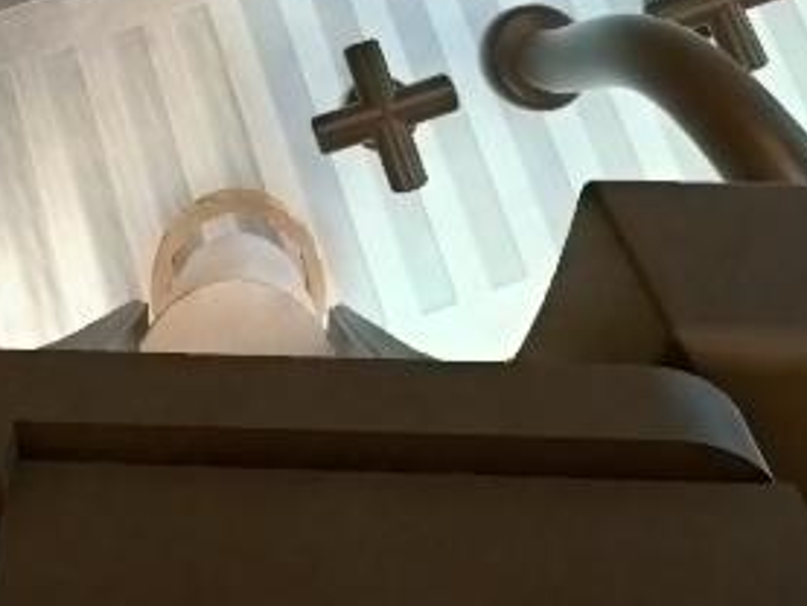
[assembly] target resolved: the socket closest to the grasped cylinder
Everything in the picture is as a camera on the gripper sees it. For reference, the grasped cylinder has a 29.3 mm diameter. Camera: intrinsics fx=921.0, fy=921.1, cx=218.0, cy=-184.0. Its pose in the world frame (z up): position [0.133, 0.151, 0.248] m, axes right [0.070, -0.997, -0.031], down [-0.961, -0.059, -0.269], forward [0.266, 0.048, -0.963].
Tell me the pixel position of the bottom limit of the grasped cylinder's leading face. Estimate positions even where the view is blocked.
x=239, y=380

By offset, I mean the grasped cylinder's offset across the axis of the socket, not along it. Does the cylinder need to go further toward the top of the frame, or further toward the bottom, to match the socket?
Further toward the top

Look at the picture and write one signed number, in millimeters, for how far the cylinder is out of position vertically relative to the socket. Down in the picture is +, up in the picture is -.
+1.7 mm

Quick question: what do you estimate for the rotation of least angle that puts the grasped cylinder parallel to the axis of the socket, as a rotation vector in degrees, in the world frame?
[0, -5, 0]

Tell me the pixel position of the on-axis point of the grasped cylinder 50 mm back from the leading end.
x=238, y=347

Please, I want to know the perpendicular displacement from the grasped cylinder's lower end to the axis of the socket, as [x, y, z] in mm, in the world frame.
[1.7, 0.5, 0.0]

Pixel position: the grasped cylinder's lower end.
x=239, y=304

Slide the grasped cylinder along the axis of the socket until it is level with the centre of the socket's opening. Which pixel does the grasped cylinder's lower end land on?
x=239, y=298

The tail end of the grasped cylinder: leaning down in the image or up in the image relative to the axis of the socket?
up

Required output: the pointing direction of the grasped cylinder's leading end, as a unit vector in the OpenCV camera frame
[0.02, 0.35, 0.94]

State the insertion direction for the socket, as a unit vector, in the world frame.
[0.00, 0.00, -1.00]

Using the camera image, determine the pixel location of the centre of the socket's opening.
x=237, y=290

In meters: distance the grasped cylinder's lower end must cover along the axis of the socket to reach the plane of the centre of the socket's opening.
Hard to tell from nearly end-on: roughly 0.0000 to 0.0170 m. A side view would help.
